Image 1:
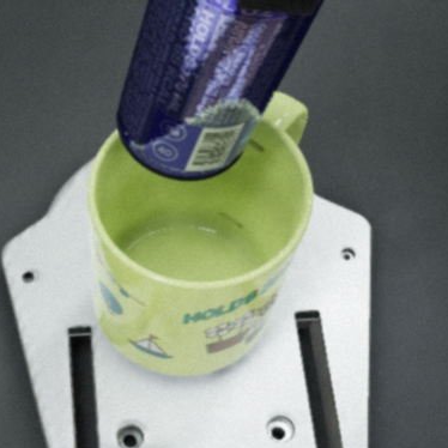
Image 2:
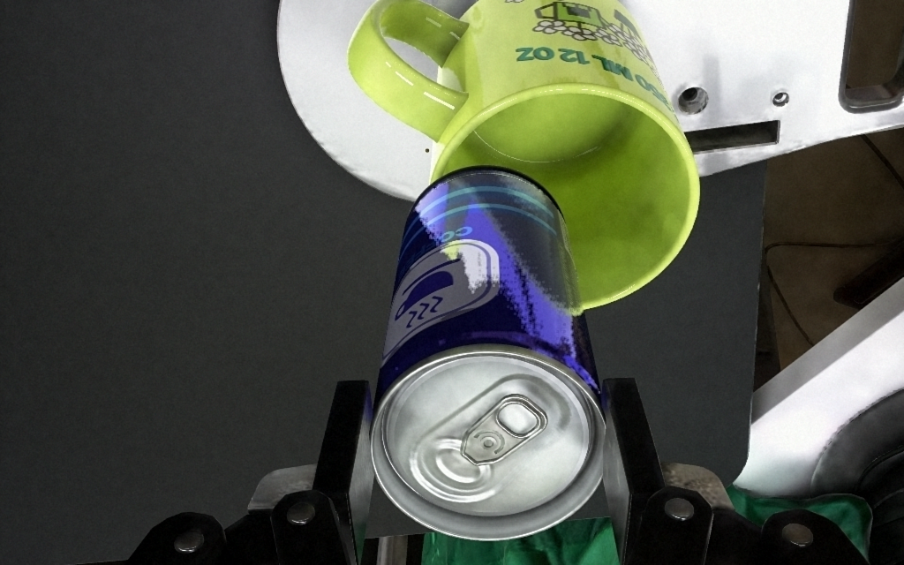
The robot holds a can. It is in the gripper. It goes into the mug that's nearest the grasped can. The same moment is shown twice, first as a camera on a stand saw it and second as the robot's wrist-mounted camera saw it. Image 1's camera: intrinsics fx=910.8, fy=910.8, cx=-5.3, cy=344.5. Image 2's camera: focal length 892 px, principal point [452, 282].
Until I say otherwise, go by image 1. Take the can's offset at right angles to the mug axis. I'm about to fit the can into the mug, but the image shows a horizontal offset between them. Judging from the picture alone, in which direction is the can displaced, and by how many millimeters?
Left, 10 mm.
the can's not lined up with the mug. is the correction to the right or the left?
to the right
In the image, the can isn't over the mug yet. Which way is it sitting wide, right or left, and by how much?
Left, 10 mm
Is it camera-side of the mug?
No.
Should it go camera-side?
Yes.
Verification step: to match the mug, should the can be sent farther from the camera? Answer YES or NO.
NO
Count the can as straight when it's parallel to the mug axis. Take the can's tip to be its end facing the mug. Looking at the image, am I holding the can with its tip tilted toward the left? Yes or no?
Yes
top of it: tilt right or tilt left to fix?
left
